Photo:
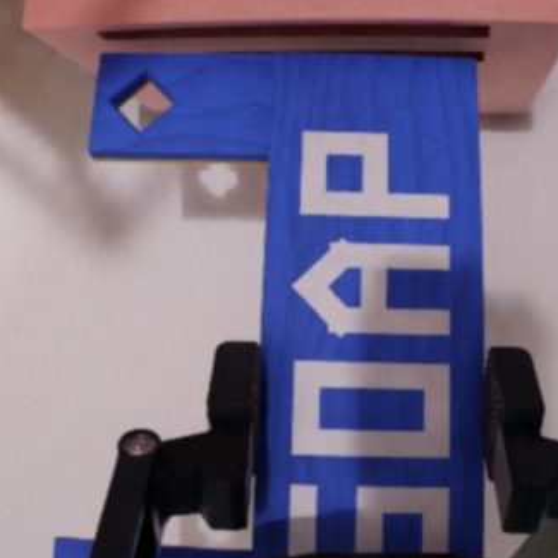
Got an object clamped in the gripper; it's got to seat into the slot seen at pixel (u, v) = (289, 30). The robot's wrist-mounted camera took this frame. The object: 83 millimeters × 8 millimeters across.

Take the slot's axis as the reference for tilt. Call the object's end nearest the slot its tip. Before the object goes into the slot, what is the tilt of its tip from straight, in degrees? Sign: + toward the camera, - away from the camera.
-14°
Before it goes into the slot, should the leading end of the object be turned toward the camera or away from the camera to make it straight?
toward
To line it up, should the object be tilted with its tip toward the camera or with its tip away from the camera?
Tilt it 14° with its tip toward the camera.
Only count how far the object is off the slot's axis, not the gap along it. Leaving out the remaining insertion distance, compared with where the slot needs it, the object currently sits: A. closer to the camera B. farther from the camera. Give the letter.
B
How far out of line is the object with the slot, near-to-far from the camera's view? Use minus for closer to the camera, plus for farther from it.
+10.0 mm
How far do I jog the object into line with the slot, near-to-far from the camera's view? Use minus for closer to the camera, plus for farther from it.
-10.0 mm
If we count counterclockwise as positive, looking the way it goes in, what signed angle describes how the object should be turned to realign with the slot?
6°
